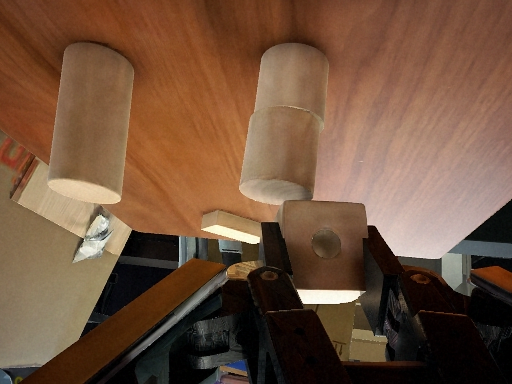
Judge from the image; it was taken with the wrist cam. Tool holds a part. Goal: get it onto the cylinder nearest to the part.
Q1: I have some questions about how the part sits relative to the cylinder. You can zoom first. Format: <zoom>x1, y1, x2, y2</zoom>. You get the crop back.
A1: <zoom>160, 90, 450, 380</zoom>
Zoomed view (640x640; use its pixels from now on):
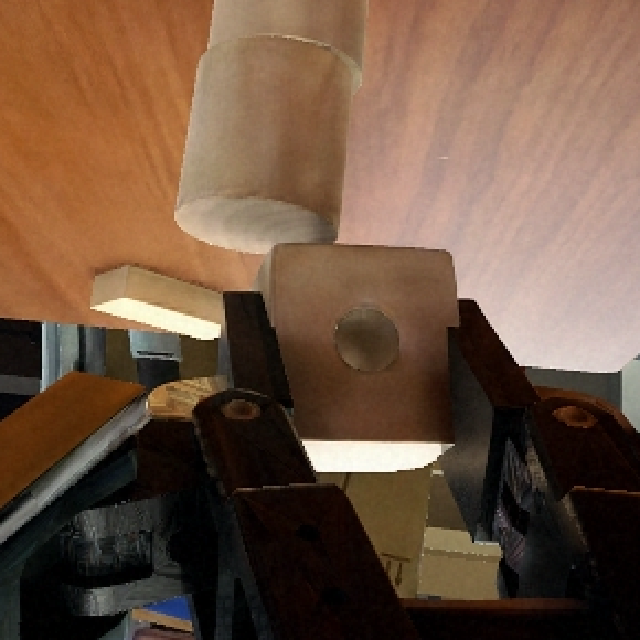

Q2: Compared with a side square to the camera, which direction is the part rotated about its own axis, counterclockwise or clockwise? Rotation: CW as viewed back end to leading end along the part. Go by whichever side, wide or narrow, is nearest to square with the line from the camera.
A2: clockwise

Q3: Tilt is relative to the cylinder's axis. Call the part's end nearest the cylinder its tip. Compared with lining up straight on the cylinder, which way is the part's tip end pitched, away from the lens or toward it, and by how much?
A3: Away from the lens, 2°

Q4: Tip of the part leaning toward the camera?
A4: No

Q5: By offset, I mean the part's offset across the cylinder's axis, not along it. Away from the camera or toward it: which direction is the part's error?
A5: Toward the camera.

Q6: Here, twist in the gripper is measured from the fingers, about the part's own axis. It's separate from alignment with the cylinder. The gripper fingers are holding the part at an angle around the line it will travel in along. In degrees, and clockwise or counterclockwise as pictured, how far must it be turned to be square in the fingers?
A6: 3 degrees, counterclockwise

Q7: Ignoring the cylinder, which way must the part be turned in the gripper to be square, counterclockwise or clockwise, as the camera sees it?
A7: It must be turned counterclockwise in the gripper.
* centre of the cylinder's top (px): (256, 228)
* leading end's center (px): (342, 273)
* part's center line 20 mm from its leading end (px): (346, 392)
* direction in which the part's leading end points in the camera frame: [0.01, -0.93, 0.37]
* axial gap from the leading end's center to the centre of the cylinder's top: 7.7 mm
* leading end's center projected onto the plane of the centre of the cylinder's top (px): (346, 230)
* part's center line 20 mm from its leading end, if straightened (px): (332, 392)
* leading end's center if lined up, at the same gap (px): (251, 271)
